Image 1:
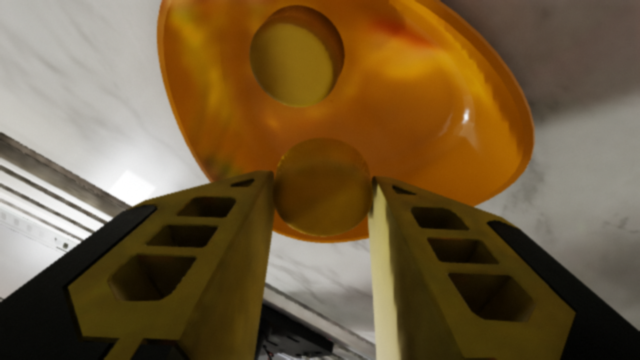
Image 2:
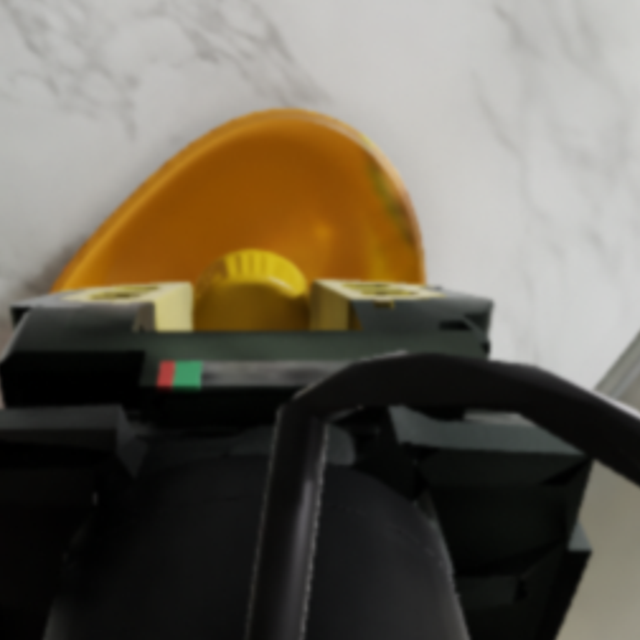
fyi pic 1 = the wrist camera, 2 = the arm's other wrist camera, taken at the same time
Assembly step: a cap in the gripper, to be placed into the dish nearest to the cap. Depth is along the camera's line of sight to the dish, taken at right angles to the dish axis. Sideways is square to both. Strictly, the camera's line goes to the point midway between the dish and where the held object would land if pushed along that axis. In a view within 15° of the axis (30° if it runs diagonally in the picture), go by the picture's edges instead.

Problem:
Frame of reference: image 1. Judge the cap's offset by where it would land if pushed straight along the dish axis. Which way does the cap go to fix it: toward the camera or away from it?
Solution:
Toward the camera, 8 mm.

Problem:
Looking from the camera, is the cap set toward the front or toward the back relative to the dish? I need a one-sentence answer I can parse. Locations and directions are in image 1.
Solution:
It is set toward the back.

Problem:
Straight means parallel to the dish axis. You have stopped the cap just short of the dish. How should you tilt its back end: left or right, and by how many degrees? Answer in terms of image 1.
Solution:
Left, 8°

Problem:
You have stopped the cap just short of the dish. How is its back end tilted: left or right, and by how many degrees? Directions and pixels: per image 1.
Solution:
Right, 8°

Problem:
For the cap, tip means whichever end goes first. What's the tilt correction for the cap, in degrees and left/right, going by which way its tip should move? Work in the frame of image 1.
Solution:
8° right

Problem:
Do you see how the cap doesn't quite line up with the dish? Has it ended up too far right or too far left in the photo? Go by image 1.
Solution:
It's ended up too far right.

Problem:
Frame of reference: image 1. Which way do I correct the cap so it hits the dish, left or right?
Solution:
left

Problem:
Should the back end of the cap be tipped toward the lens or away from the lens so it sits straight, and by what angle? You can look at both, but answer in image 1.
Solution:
Away from the lens, 13°

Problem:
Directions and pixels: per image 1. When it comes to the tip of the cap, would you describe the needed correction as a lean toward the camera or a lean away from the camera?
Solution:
Toward
